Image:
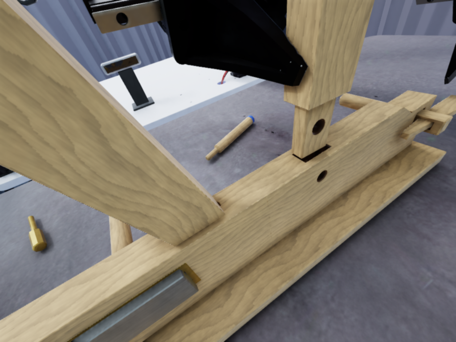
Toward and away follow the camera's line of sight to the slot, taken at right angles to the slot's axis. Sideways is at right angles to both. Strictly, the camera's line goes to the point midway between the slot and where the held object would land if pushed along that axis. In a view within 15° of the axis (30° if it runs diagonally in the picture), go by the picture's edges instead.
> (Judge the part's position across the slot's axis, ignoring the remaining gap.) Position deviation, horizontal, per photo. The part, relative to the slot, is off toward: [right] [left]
Left

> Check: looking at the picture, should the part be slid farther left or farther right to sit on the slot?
Farther right

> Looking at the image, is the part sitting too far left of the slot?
Yes

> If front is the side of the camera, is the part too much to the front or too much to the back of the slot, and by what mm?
Too much to the front, 2.3 mm.

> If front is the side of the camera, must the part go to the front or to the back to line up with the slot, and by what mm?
To the back, 2.3 mm.

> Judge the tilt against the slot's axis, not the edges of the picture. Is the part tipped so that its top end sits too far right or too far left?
right
